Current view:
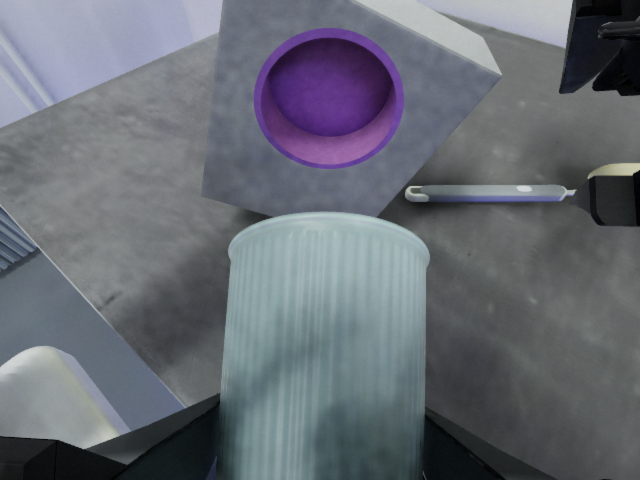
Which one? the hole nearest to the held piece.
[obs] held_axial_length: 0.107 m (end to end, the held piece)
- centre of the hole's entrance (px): [327, 112]
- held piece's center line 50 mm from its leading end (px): [321, 389]
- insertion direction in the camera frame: [0.06, -0.82, 0.57]
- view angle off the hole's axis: 33 degrees
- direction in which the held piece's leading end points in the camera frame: [0.05, -0.90, 0.44]
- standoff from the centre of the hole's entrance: 107.7 mm
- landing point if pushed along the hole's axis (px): [335, 112]
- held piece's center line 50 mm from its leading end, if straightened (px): [319, 387]

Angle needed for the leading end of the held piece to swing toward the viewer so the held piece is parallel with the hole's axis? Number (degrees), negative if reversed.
-8

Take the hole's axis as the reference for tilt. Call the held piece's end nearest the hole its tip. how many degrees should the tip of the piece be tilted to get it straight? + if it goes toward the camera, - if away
-8°

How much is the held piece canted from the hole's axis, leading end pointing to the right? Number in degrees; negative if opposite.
-1
